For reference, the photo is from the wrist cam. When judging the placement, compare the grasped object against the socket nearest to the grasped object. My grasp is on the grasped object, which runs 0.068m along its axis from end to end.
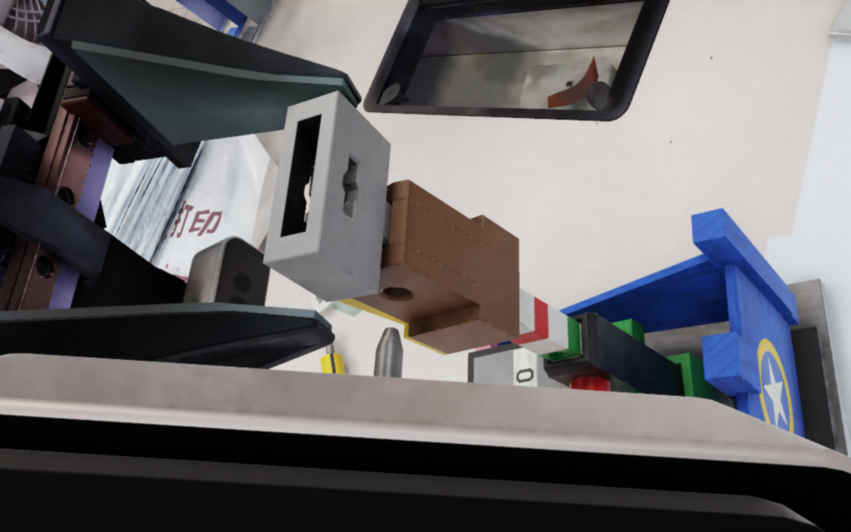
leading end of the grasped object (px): [391, 329]
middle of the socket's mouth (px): [396, 294]
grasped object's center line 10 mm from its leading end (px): [388, 365]
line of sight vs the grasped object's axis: 62°
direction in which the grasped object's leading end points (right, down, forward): [0.05, -0.83, 0.55]
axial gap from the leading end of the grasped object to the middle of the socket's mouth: 10.1 mm
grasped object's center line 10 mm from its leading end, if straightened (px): [388, 367]
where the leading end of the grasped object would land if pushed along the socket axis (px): [394, 293]
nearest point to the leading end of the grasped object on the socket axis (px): [394, 330]
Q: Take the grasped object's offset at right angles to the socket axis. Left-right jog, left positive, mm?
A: -0.7 mm
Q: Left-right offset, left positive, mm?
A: 0.7 mm
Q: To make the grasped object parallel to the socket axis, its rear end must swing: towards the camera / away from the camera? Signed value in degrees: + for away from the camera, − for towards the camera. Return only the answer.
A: 8
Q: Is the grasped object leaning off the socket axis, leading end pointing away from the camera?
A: yes
